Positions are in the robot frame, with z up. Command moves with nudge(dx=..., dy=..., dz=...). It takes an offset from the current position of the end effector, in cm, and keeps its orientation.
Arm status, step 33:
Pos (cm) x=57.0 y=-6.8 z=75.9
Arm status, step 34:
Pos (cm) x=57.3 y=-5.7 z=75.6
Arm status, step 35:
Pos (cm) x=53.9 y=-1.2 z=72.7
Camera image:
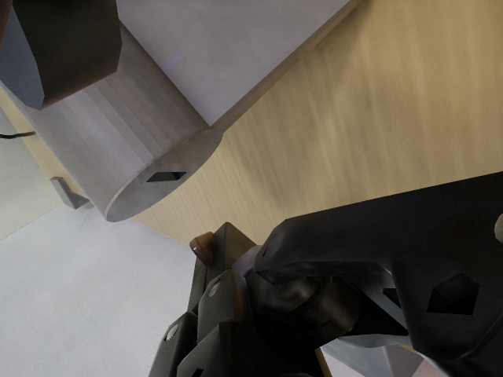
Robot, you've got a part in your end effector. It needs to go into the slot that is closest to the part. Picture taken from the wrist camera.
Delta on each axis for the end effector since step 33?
x=-3.1 y=5.6 z=-3.2
